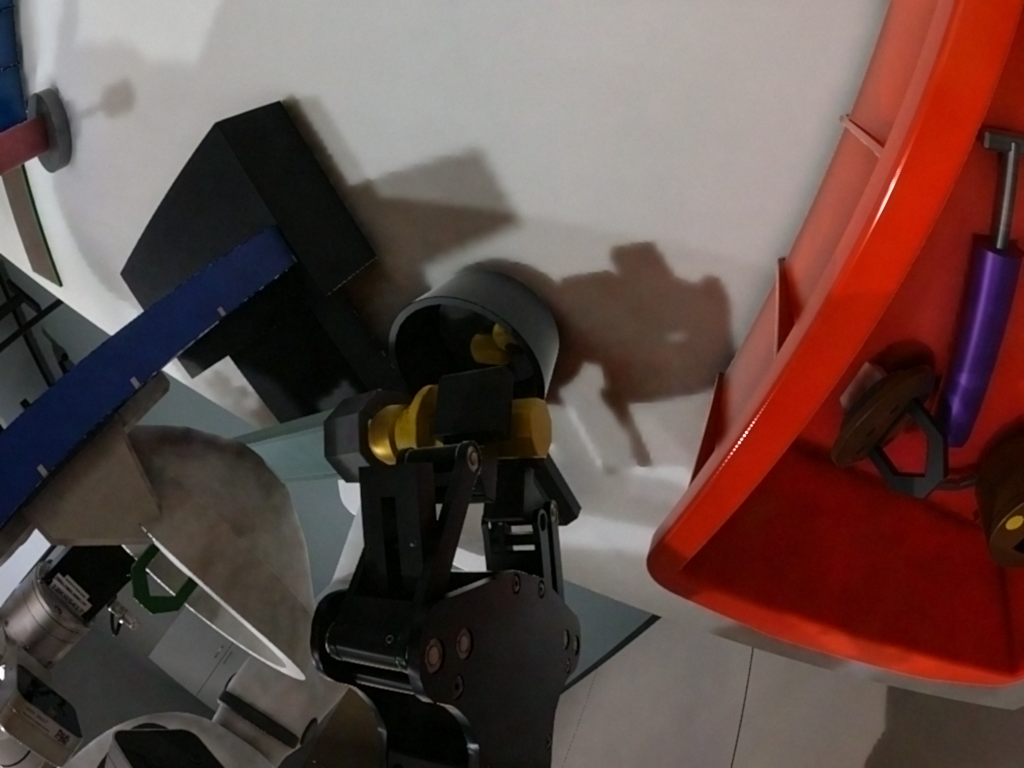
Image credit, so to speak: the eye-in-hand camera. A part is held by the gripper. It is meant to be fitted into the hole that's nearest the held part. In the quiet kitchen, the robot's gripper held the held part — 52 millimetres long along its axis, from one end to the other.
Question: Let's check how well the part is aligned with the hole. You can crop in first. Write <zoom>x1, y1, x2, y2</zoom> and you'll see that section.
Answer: <zoom>280, 260, 590, 570</zoom>
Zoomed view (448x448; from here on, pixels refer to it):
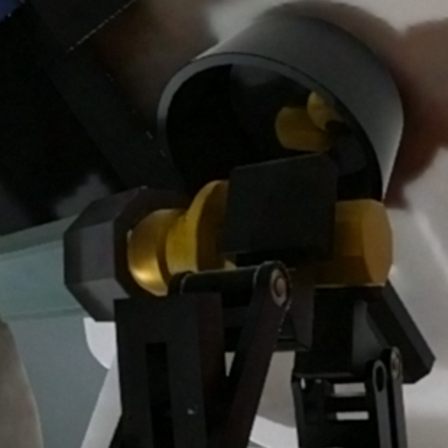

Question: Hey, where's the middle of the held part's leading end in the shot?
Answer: [148, 254]

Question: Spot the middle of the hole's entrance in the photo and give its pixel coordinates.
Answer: [165, 252]

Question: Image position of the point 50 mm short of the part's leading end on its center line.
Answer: [368, 243]

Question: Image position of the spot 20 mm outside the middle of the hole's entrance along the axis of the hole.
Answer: [228, 241]

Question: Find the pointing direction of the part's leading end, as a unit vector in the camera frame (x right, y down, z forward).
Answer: [-0.91, 0.09, 0.40]

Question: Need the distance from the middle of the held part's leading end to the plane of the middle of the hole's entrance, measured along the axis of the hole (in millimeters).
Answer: 3.1 mm

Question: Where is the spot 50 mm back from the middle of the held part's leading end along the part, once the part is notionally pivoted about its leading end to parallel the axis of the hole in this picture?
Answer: [337, 217]

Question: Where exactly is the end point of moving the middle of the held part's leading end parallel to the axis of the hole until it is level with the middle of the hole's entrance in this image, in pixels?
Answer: [139, 255]

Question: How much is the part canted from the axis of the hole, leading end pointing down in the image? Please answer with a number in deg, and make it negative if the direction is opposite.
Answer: -6

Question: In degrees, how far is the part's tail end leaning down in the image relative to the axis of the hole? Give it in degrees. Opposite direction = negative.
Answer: 6

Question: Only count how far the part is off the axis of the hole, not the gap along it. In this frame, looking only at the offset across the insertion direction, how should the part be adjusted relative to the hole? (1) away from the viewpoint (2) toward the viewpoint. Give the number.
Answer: 1

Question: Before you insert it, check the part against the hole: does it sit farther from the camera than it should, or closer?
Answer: Closer

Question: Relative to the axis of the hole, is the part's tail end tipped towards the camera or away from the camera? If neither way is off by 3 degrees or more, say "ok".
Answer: Away

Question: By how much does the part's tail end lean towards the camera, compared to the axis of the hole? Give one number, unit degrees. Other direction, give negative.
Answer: -12
